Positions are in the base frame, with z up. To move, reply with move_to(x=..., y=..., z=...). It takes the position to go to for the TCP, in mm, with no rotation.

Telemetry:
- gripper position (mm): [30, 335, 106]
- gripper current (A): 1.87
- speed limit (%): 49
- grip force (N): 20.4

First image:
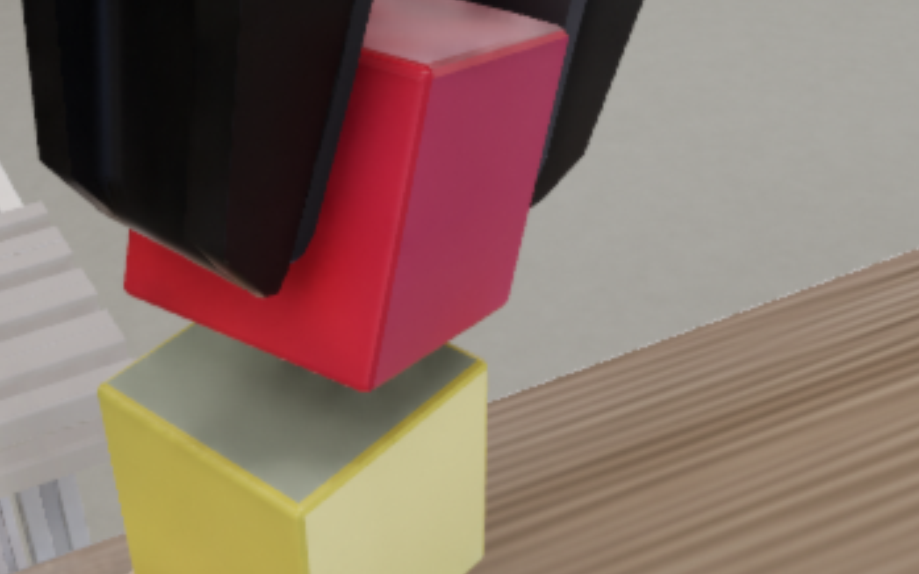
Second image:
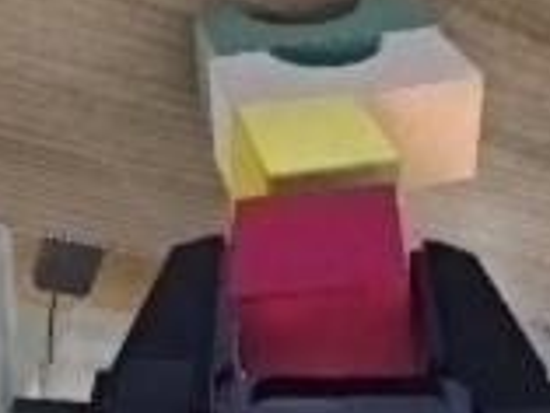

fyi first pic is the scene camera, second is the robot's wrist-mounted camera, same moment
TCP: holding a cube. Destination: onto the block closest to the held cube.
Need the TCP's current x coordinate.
30 mm
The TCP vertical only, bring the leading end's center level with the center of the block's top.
move_to(x=30, y=335, z=99)
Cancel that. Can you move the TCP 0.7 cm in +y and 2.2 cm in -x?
move_to(x=8, y=342, z=106)
